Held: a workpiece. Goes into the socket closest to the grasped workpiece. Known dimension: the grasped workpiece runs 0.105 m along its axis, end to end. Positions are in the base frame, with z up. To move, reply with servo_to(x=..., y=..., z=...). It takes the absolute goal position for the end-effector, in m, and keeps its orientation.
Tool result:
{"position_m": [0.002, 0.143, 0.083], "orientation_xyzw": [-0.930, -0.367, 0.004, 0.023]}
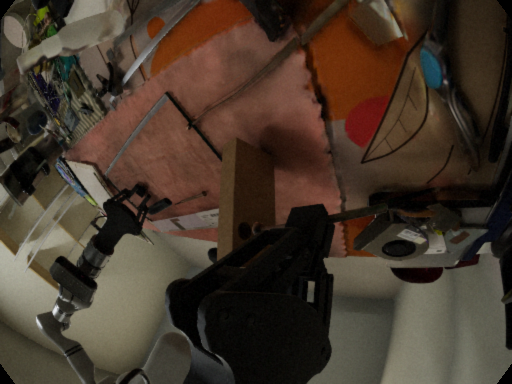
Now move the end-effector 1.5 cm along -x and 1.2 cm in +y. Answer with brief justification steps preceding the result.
Now at [0.002, 0.143, 0.083]
Move by [-0.015, 0.012, 0.000]
x: 0.002 - 0.015 = -0.013
y: 0.143 + 0.012 = 0.155
z: 0.083 + 0.000 = 0.083
Answer: servo_to(x=-0.013, y=0.155, z=0.083)
